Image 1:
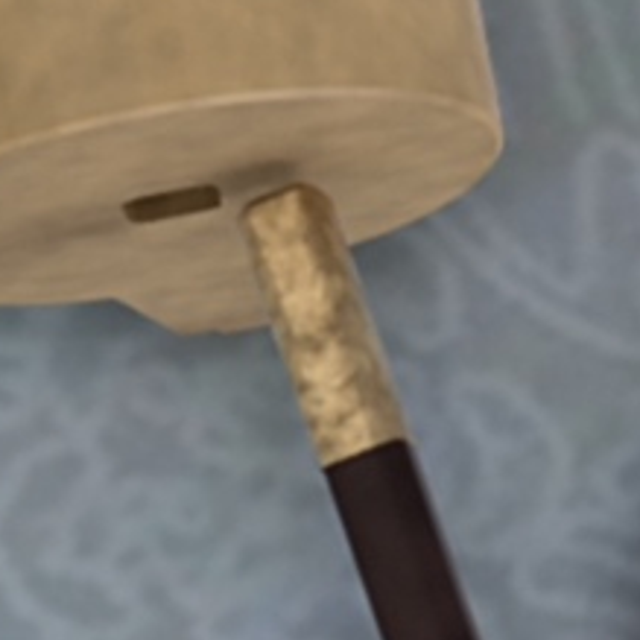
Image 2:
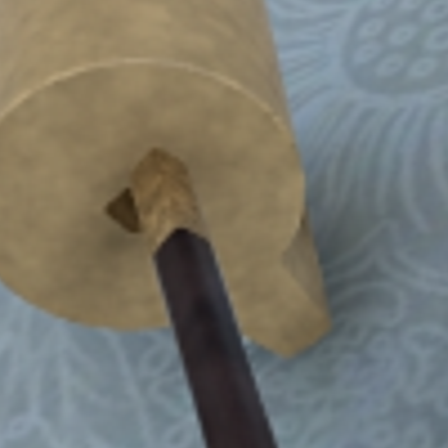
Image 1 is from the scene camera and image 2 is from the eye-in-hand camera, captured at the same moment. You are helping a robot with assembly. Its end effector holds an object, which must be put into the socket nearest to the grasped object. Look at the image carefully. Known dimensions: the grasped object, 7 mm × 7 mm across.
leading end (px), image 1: (279, 198)
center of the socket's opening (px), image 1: (173, 204)
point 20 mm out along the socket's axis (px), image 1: (217, 450)
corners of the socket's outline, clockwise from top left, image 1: (117, 202), (215, 182), (227, 206), (131, 226)
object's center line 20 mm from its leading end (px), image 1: (361, 436)
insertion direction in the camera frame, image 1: [-0.17, -0.96, 0.22]
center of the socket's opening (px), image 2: (135, 209)
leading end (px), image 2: (157, 170)
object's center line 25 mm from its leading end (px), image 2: (186, 265)
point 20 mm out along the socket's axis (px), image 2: (142, 296)
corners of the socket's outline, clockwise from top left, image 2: (100, 209), (136, 180), (171, 208), (135, 236)
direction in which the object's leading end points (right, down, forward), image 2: [-0.17, -0.64, 0.75]
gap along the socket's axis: 2.5 mm
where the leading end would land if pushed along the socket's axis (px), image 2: (156, 159)
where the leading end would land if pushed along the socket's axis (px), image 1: (274, 168)

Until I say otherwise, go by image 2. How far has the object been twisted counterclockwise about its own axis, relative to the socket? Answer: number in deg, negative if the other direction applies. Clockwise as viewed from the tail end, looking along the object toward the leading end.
8

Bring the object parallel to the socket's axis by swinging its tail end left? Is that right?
yes

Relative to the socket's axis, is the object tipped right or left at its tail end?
right

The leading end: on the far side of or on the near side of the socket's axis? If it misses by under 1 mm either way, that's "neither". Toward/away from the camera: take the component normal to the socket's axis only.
near side

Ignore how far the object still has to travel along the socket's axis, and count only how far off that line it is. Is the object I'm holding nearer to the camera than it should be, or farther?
It's nearer than it should be.

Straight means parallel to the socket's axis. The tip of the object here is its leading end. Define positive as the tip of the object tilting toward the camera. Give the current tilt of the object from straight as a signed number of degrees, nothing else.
-6

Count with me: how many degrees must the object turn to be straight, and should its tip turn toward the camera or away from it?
6 degrees, toward the camera.
